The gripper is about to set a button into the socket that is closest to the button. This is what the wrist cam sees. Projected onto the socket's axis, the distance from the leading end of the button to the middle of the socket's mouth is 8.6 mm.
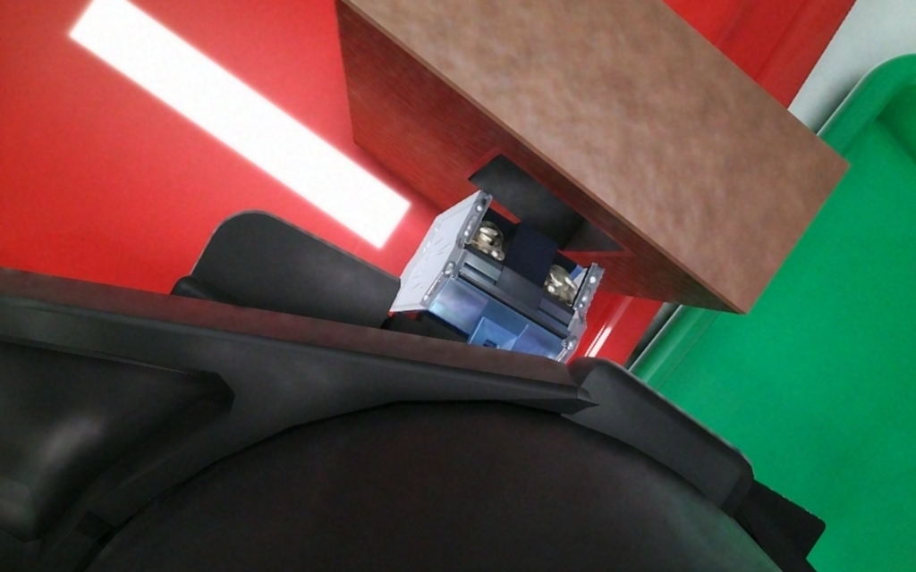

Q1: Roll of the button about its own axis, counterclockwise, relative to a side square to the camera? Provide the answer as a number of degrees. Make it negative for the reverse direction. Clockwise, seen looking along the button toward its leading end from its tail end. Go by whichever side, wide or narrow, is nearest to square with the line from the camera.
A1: -16

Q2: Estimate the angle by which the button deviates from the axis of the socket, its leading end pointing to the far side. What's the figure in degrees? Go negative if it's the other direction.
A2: 9

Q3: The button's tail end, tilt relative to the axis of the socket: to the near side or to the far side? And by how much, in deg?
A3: Near side, 9°

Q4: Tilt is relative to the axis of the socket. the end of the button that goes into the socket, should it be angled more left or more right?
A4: right

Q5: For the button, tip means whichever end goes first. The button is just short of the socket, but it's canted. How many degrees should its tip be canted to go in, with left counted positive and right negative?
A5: -8°

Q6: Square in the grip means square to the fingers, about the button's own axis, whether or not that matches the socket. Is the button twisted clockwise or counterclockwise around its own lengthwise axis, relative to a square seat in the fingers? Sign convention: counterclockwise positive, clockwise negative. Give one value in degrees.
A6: -7

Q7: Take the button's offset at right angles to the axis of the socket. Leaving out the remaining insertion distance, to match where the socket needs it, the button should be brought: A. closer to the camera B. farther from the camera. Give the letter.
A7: B

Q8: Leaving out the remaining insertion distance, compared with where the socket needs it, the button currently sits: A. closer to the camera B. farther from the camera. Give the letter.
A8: A

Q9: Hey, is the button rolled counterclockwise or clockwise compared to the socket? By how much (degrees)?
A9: Clockwise, 4°
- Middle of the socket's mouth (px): (536, 210)
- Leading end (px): (513, 240)
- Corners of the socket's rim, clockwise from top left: (466, 179), (500, 152), (627, 251), (561, 251)
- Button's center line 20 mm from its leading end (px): (469, 326)
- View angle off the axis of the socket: 78°
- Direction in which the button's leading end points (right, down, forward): [0.46, -0.86, 0.20]
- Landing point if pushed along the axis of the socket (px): (538, 206)
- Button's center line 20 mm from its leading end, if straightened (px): (456, 319)
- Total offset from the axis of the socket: 4.1 mm
